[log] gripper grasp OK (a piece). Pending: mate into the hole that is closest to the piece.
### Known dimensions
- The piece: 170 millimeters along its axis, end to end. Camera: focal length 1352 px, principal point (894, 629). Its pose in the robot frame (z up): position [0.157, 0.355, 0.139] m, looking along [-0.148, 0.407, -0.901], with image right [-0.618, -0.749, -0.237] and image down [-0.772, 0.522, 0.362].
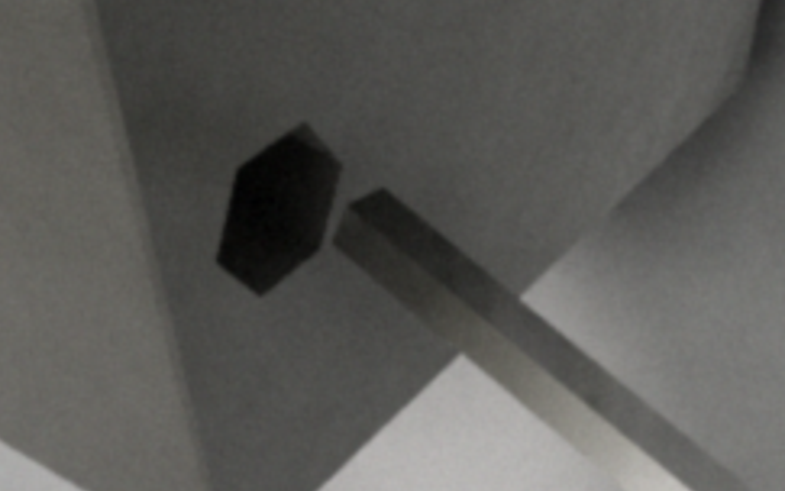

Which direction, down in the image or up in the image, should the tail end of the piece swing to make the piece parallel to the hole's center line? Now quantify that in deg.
up, 8 degrees

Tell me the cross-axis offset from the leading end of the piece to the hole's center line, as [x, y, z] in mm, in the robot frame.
[-0.3, 0.8, 2.8]

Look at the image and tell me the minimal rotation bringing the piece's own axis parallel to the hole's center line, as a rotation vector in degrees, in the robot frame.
[5, -11, 4]

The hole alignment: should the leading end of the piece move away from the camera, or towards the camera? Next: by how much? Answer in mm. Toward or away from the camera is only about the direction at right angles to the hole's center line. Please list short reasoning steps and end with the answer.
Leading end at (368, 225), hole at (281, 211)
Gap along the axis ≈ 3.6 mm
Pushed straight in, it lands at (316, 194)
Its miss has a component of 22.1 px away from the camera
Scale that way ≈ 9.72 px/mm
Offset = 22.1 / 9.72 = 2.3 mm
So: towards, 2.3 mm

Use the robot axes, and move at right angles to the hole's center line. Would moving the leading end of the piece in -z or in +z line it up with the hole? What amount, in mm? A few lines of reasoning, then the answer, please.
Move down in the image ≈ 1.9 mm, along [-0.36, 0.85, 0.39]
Move away from the camera ≈ -2.3 mm, along [-0.15, 0.36, -0.92]
z: 1.9 × 0.39 + -2.3 × -0.92 = 2.9 mm
So: +z, 2.9 mm

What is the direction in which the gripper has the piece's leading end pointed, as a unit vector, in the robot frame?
[0.93, 0.32, -0.21]

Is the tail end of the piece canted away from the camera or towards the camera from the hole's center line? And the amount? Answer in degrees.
towards, 10 degrees
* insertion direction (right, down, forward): [-0.86, -0.51, 0.02]
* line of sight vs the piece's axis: 53 degrees
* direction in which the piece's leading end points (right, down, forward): [-0.76, -0.63, 0.18]
